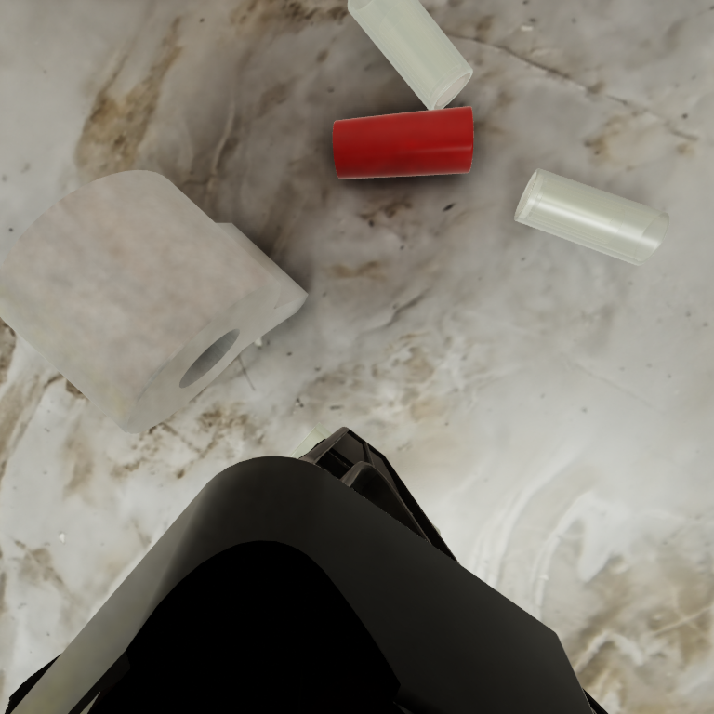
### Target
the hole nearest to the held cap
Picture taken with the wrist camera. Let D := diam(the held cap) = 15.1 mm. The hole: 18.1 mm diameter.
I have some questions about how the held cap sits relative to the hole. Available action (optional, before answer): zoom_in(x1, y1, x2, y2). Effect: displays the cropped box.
zoom_in(160, 330, 370, 540)
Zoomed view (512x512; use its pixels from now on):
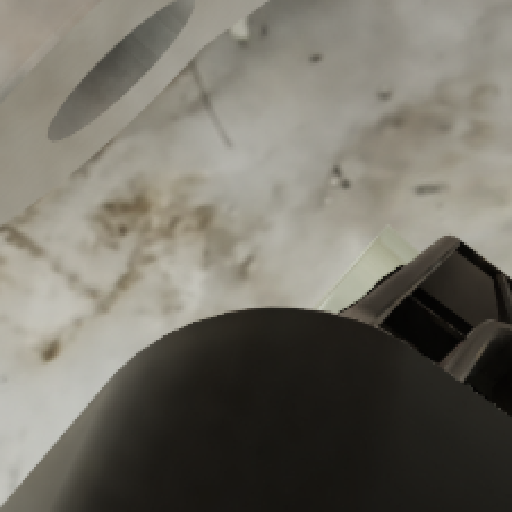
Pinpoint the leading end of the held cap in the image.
[333, 286]
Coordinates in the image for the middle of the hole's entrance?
[123, 69]
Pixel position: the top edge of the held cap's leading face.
[388, 223]
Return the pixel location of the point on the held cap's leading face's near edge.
[334, 288]
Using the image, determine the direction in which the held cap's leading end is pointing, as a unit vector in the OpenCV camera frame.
[-0.75, -0.66, 0.01]
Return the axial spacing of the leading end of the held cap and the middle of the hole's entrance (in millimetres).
27.6
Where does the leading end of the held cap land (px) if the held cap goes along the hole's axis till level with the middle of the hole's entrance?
[111, 81]
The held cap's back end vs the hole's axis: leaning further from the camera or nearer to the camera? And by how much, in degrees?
1° nearer
